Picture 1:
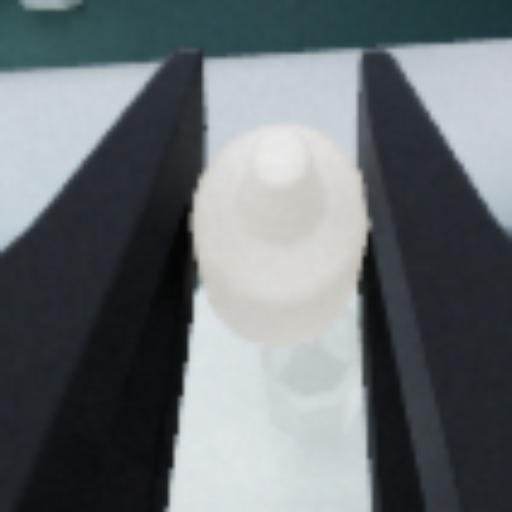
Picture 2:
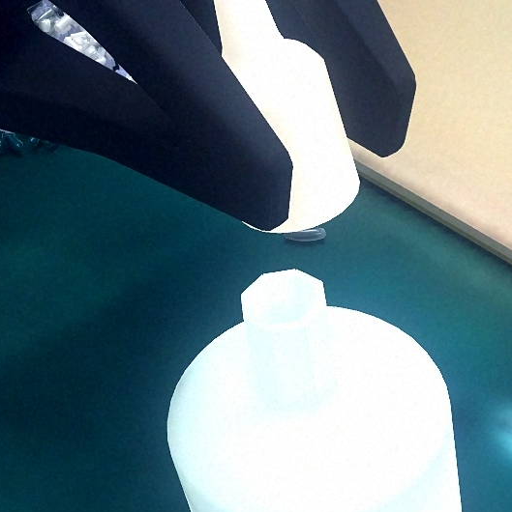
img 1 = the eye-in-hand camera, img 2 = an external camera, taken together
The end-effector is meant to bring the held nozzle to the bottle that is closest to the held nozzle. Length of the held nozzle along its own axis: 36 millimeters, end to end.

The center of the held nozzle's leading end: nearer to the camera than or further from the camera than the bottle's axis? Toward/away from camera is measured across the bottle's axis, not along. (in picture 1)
Further
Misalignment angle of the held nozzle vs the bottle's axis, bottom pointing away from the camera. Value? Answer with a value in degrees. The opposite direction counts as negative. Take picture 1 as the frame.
7.3
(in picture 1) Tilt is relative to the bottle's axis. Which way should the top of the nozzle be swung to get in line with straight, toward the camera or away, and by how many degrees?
Away from the camera, 7.3°
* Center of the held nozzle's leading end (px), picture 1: (280, 255)
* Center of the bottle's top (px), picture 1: (311, 349)
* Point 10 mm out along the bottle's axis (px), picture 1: (310, 322)
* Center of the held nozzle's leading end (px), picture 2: (296, 193)
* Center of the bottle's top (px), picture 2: (283, 299)
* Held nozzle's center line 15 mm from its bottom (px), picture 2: (272, 100)
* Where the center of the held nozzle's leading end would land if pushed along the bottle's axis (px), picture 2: (313, 300)
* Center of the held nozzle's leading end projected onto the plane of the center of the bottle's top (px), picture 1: (286, 319)
